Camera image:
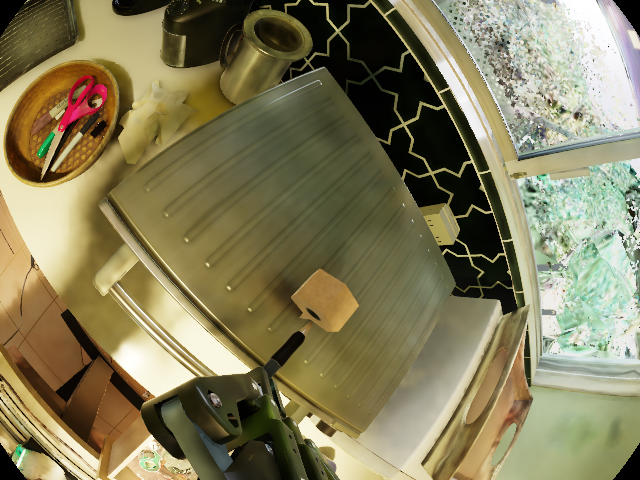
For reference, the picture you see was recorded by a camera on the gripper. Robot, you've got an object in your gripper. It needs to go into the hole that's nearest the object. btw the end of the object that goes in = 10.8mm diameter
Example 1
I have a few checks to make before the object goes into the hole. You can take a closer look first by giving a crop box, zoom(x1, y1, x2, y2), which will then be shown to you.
zoom(270, 280, 370, 380)
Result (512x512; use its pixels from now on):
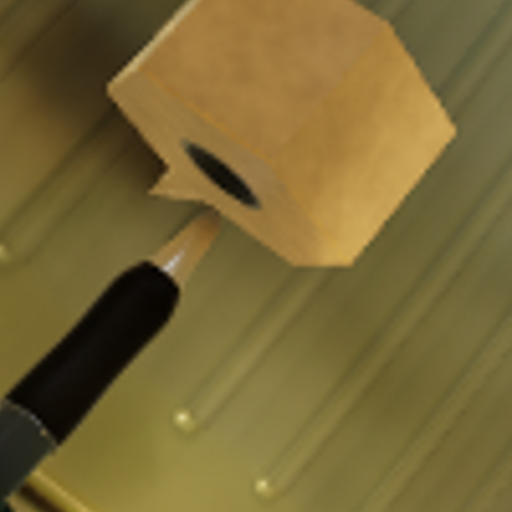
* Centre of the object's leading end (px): (216, 215)
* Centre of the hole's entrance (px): (220, 175)
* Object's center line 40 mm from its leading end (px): (61, 388)
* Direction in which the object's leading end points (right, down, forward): [0.54, -0.45, 0.71]
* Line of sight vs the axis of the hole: 77°
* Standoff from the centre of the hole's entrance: 4.9 mm
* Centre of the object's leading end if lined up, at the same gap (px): (201, 197)
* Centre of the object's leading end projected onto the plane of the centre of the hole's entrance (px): (236, 193)
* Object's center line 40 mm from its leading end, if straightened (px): (48, 400)
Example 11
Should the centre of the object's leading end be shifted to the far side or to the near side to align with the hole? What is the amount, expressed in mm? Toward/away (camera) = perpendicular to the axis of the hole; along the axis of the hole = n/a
Hard to tell from this view: probably between 9.0 mm to the near side and 6.0 mm to the far side. I'd look again from closer, or from another side.
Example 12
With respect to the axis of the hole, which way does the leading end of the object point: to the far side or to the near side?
Far side
